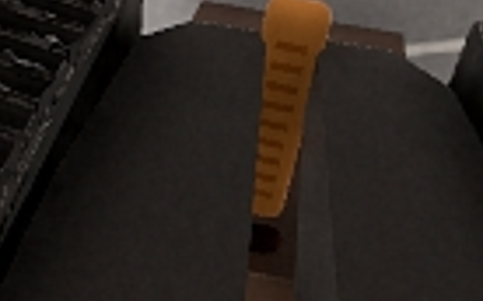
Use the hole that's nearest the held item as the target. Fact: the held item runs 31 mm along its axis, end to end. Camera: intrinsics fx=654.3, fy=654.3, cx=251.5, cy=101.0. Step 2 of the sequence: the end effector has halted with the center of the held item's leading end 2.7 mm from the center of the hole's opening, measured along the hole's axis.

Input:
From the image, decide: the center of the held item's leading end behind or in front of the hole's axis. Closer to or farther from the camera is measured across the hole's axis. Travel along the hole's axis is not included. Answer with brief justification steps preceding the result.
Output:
Leading end at [254, 209], hole at [249, 236]
Gap along the axis ≈ 2.7 mm
Pushed straight in, it lands at [252, 224]
Its miss has a component of 12.1 px away from the viewer
Scale that way ≈ 5.22 px/mm
Offset = 12.1 / 5.22 = 2.3 mm
Answer: Behind

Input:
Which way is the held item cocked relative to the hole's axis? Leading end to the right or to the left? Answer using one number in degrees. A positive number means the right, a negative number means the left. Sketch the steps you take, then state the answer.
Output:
Leading end at [254, 209]
20 mm back along its center line: [283, 81]
If it were straight, that would be at [273, 79]
The difference has a component of 10.5 px to the right
At about 8.6 px/mm, that's 10.5 / 8.6 = 1.2 mm
Its tail end leans asin(1.2 / 20) = 3° that way, so its leading end points to the left
Answer: -3
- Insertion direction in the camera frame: [-0.11, 0.84, 0.53]
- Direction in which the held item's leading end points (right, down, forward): [-0.17, 0.83, 0.53]
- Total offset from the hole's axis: 2.3 mm
